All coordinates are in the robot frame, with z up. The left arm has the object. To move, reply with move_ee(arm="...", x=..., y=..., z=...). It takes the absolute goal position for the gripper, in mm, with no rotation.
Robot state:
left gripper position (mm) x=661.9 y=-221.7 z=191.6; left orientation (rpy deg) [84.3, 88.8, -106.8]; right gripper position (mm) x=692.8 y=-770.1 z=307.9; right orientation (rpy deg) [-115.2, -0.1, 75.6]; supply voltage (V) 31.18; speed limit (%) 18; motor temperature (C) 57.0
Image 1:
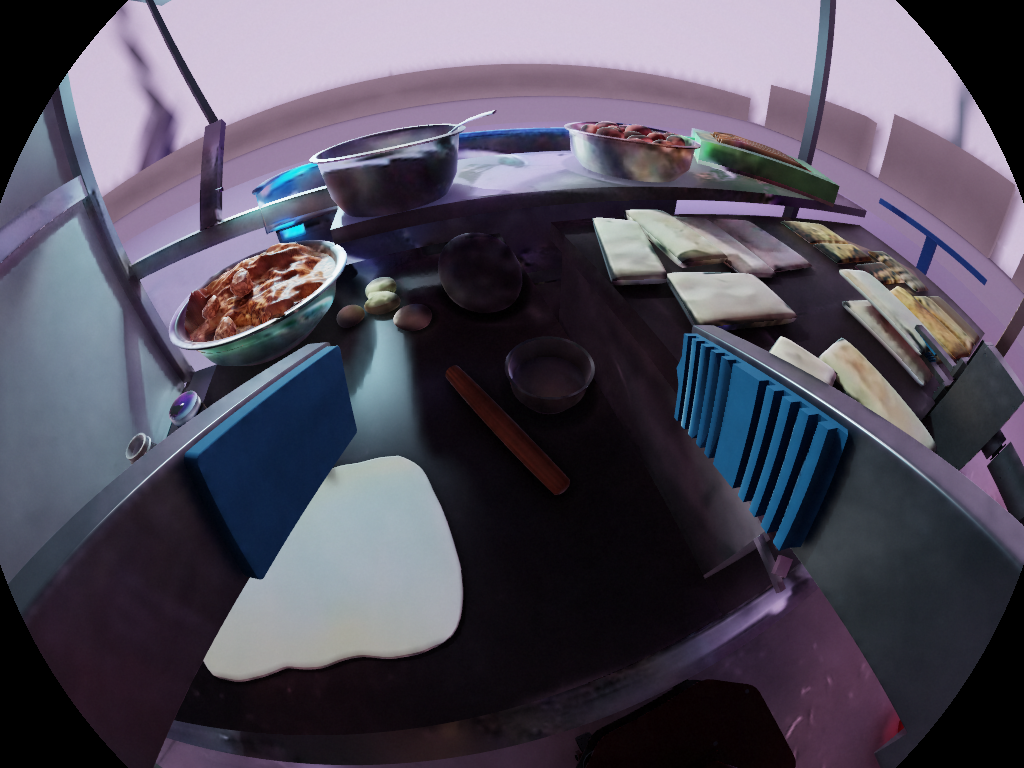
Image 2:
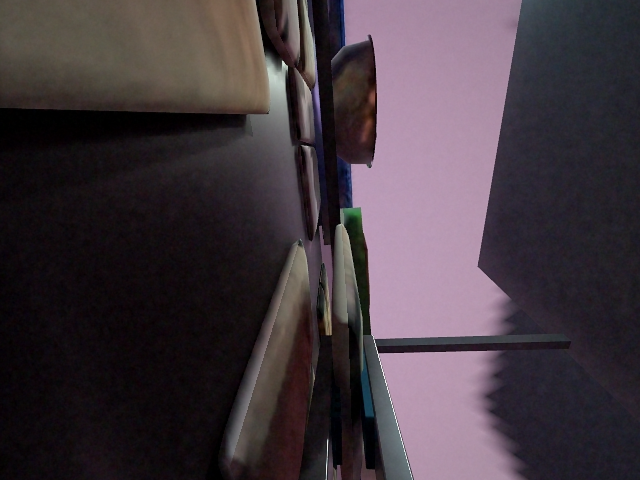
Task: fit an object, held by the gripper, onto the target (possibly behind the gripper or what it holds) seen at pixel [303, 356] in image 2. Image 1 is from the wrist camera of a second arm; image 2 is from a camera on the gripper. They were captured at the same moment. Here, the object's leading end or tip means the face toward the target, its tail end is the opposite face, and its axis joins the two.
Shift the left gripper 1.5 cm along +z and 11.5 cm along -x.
move_ee(arm="left", x=546.9, y=-221.7, z=206.6)

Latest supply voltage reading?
31.18 V
